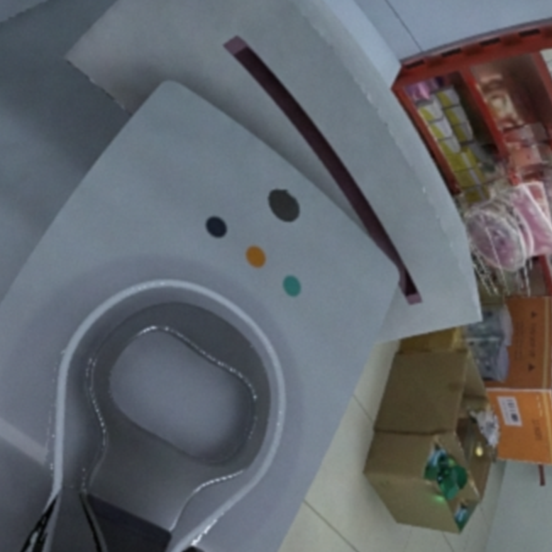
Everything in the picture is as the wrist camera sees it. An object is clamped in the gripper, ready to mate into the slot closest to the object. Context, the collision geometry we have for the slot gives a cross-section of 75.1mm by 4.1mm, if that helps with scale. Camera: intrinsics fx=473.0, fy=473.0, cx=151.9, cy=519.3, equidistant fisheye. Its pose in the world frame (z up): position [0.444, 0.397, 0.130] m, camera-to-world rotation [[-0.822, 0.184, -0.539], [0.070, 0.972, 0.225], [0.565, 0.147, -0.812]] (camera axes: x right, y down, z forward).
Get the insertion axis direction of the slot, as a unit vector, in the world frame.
[-0.61, -0.76, -0.20]
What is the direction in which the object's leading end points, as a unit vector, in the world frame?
[-0.51, -0.84, 0.16]
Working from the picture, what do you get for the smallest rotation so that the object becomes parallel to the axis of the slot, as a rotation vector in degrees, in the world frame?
[17, -12, -8]
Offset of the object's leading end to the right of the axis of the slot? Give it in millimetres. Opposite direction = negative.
-9.7
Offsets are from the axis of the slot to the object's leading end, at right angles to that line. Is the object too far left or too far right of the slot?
left
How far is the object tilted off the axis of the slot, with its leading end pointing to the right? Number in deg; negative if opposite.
9
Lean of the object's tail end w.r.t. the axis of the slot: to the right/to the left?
Left
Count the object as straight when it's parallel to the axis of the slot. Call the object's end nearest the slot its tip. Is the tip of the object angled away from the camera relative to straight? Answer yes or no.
no
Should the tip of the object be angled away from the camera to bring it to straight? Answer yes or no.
yes
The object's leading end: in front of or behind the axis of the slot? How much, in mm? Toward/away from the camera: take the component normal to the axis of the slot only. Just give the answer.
In front, 0.4 mm
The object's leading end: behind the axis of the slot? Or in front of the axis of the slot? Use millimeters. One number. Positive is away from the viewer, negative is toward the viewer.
-0.4
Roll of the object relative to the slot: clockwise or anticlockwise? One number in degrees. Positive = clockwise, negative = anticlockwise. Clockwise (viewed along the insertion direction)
-11
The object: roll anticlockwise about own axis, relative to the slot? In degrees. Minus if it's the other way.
11
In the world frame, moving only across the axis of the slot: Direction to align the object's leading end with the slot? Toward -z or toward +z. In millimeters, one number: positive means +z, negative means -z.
6.5
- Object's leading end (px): (300, 174)
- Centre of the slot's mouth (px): (343, 179)
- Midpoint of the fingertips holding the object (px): (117, 546)
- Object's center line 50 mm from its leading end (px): (206, 349)
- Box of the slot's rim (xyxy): [233, 45, 418, 296]
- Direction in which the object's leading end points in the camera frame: [0.45, -0.89, -0.05]
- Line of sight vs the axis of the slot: 25°
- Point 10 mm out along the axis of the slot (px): (341, 197)
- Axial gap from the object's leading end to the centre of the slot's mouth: 5.0 mm
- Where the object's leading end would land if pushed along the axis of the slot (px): (303, 166)
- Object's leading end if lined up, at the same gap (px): (342, 187)
